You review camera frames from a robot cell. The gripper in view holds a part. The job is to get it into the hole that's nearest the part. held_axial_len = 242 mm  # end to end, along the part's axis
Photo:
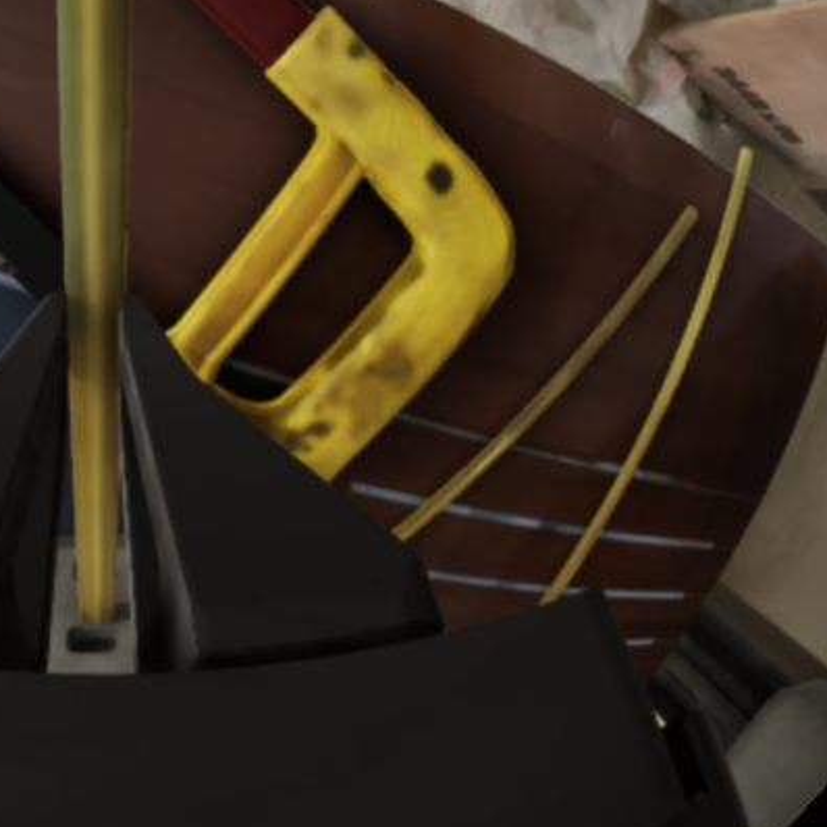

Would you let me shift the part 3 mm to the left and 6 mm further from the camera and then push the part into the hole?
Not yet. That move goes the wrong way. Tilt the part's tail end 6° to the left and 3° further from the camera, pivoting on its leading end. Shift the part 3 mm to the left and 6 mm nearer to the camera. Then push it straight in.
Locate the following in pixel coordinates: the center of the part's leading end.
(96, 616)
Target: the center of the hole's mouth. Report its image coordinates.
(91, 638)
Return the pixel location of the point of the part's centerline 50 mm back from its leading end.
(95, 539)
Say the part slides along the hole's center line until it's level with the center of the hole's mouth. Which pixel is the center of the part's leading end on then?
(96, 619)
